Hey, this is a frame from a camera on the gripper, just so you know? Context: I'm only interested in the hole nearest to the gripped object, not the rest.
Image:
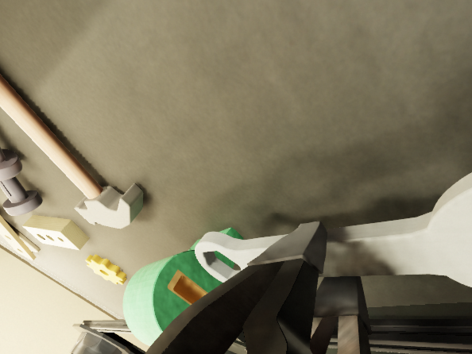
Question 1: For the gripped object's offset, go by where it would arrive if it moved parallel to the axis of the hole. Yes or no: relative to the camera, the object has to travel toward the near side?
No
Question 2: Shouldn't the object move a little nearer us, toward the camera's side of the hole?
No
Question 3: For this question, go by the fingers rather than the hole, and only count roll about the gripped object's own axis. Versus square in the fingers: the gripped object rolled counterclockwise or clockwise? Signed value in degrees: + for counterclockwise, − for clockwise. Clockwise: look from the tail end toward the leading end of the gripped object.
-5
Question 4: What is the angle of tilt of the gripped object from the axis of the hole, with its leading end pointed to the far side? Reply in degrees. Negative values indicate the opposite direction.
-1
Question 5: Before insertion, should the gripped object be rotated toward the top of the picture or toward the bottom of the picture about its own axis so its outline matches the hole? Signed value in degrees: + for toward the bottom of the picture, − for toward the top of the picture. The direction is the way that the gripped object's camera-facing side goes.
5
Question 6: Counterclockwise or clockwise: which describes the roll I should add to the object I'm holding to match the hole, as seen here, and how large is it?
Counterclockwise, 5°.
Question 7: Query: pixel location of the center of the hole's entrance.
(200, 299)
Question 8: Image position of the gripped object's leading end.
(207, 263)
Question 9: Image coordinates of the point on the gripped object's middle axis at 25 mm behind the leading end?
(234, 261)
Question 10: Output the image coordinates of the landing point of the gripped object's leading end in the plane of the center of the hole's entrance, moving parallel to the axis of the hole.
(188, 268)
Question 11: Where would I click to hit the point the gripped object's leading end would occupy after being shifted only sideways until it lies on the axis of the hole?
(220, 297)
